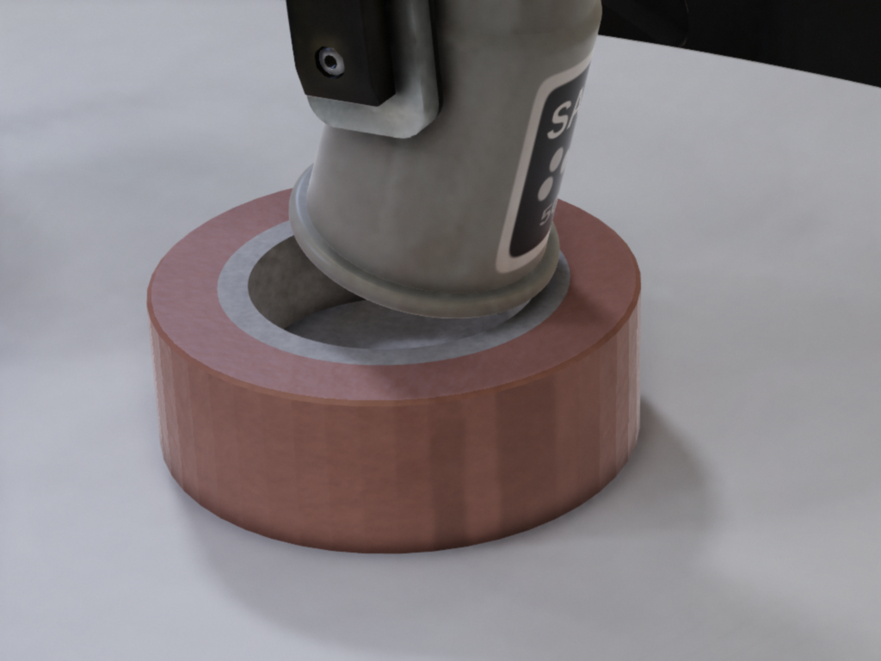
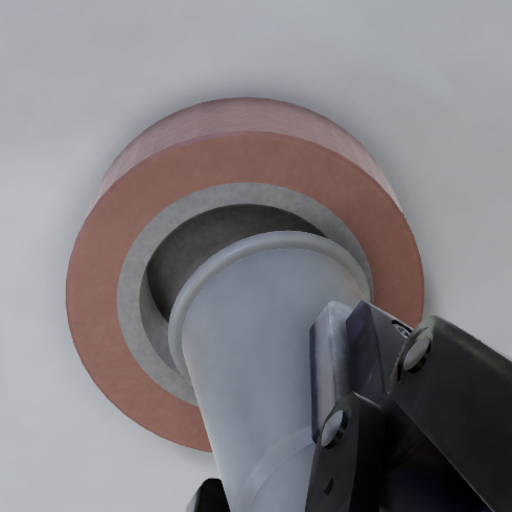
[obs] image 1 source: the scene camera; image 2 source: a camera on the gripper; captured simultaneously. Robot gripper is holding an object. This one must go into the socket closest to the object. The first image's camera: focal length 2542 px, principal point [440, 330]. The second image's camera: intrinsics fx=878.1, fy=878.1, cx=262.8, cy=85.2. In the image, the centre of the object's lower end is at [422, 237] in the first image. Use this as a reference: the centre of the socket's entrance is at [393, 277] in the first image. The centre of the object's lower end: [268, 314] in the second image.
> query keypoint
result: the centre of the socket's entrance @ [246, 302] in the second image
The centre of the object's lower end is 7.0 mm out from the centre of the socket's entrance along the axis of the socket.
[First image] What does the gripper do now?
Tilt the object's tail end 13° left and 10° away from the camera, pivoting on its leading end. Shift the object 5.1 mm left. Then guide it straight in.
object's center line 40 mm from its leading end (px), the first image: [470, 40]
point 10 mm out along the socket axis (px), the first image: [391, 225]
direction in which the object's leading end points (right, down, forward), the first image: [-0.20, 0.77, 0.61]
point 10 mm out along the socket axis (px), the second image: [246, 325]
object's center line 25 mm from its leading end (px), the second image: [300, 392]
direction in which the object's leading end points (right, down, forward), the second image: [-0.25, -0.40, 0.88]
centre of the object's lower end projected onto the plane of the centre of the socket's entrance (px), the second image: [267, 298]
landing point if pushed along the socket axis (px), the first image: [423, 274]
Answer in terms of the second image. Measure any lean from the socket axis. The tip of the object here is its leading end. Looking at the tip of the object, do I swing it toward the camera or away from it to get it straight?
Away
